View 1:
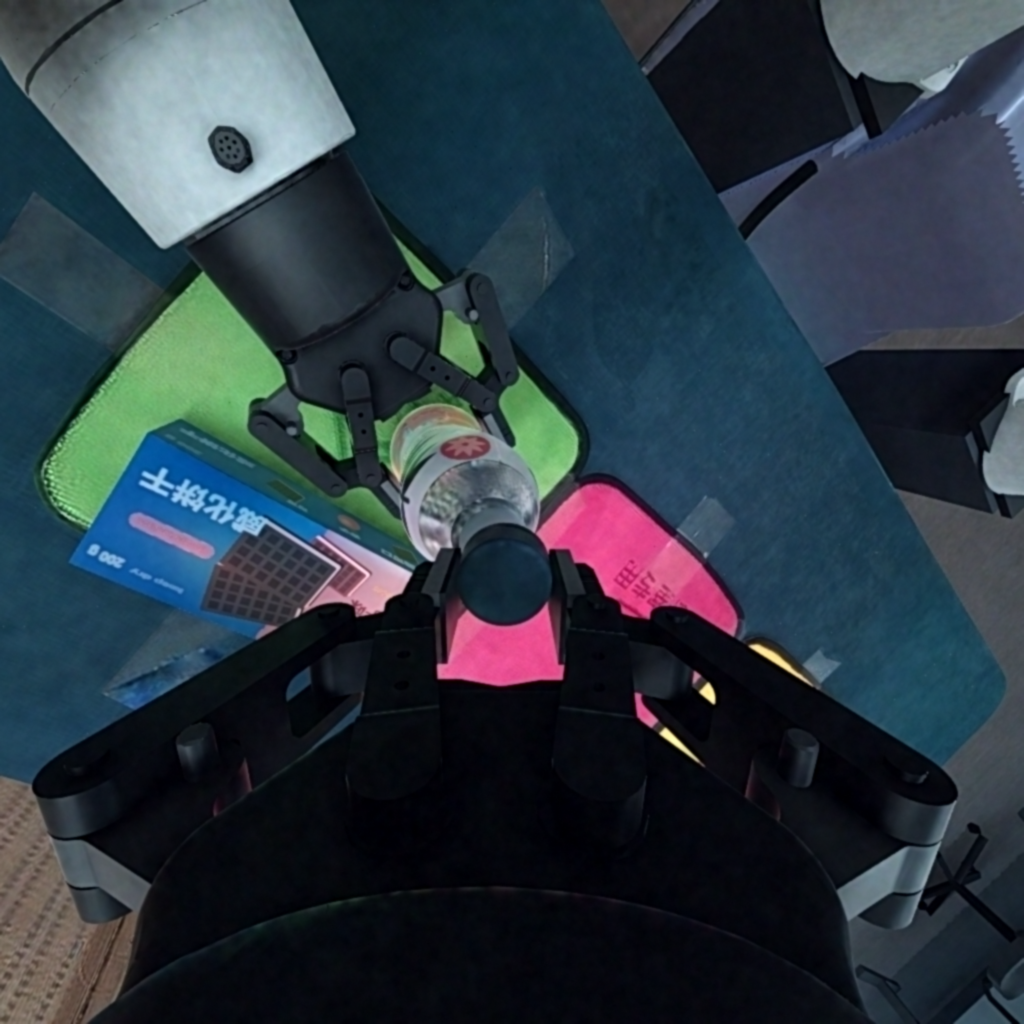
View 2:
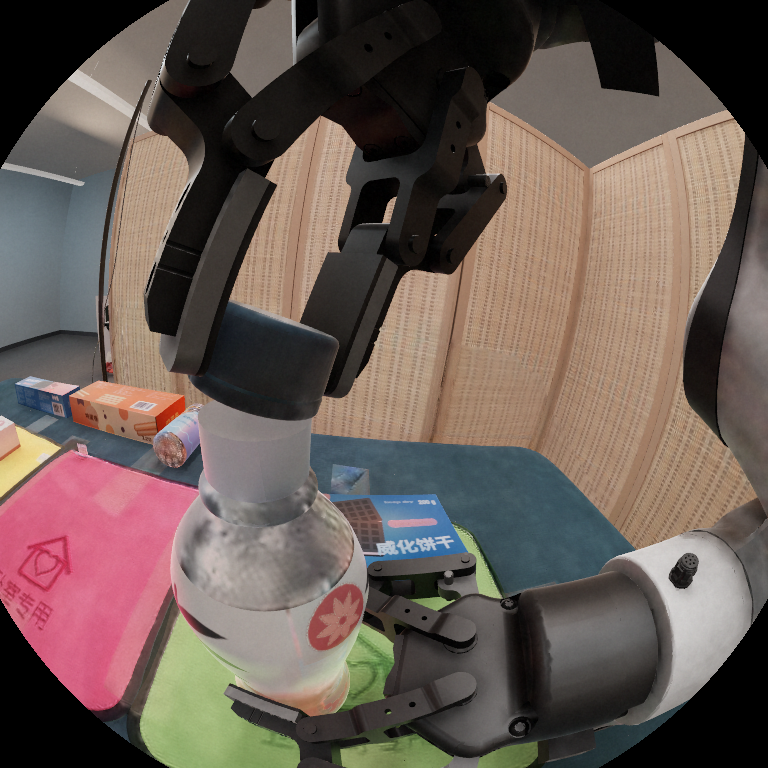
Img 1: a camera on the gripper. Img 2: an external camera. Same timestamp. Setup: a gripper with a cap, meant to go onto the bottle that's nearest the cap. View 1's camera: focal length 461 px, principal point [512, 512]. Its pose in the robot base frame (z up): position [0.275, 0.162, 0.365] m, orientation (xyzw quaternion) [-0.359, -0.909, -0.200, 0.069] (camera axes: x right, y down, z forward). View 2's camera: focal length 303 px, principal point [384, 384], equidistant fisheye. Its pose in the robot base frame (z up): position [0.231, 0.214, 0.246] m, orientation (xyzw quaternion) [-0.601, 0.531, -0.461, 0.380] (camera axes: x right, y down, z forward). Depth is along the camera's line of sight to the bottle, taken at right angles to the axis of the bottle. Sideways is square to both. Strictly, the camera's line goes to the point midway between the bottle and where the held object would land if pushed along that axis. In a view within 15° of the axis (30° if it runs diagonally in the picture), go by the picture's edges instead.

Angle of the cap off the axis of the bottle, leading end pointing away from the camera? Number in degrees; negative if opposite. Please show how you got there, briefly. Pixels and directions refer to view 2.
If it were straight, the cap would be seen about 70° from end-on
It's seen about 74° from end-on
Its rear end leans 74 - 70 = 4° further from the camera, so its leading end points nearer to the camera
=> -4

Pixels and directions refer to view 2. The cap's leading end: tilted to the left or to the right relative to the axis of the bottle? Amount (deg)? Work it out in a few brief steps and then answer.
Leading end at [252, 390]
10 mm back along its center line: [265, 349]
If it were straight, that would be at [254, 347]
The difference has a component of 11.9 px to the right
At about 4.41 px/mm, that's 11.9 / 4.41 = 2.7 mm
Its rear end leans asin(2.7 / 10) = 16° that way, so its leading end points to the left
=> Left, 16°

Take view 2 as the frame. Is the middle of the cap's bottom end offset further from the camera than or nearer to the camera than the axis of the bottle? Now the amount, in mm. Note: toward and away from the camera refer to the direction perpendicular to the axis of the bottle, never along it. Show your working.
View 2: leading end at [252, 390], bottle at [254, 412]
View 1: leading end at [505, 564], bottle at [502, 555]
Let g be the gap along the axis, d the offset away from view 2's camera, and s the offset to the right in view 2
s ≈ -0.5 mm
In view 2 it looks 5.0 mm out along the axis: 0.91 g + 0.41 d = 5.0
In view 1 it looks -0.9 mm across the axis (right is positive): -0.81 d - 0.58 s = -0.9
Solving: g = 4.8 mm, d = 1.5 mm
=> Further, 1.5 mm
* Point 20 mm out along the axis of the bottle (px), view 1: [517, 579]
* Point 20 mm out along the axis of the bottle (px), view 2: [257, 325]
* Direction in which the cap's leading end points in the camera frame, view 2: [-0.37, 0.92, 0.12]
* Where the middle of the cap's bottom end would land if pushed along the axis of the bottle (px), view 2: [252, 410]
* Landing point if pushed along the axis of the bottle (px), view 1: [501, 559]

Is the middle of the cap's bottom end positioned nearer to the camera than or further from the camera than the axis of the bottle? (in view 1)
Further
